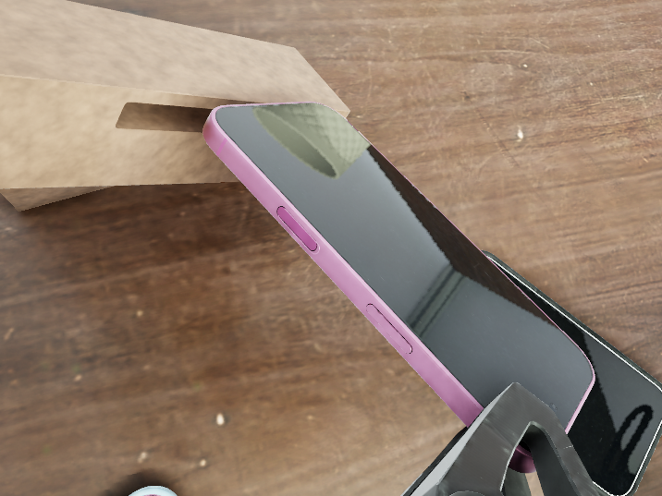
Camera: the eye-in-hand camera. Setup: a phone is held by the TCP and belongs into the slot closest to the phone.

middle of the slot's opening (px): (213, 121)
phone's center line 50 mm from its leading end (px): (356, 203)
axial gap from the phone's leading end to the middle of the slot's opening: 13.3 mm
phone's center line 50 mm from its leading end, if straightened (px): (343, 206)
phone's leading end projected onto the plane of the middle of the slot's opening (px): (247, 86)
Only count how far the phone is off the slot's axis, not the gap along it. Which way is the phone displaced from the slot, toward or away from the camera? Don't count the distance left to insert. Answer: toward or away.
toward
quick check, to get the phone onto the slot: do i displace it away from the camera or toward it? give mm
away from the camera, 4.4 mm
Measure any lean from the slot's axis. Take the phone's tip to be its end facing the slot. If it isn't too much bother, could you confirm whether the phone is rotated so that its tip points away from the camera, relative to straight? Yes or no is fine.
No
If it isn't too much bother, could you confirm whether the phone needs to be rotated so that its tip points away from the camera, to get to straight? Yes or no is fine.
Yes
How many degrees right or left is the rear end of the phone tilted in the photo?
5° right.
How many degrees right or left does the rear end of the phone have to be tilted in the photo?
5° left.
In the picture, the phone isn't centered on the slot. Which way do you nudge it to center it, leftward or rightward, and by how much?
Leftward, 17.9 mm
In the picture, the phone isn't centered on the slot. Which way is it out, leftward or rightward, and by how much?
Rightward, 17.9 mm
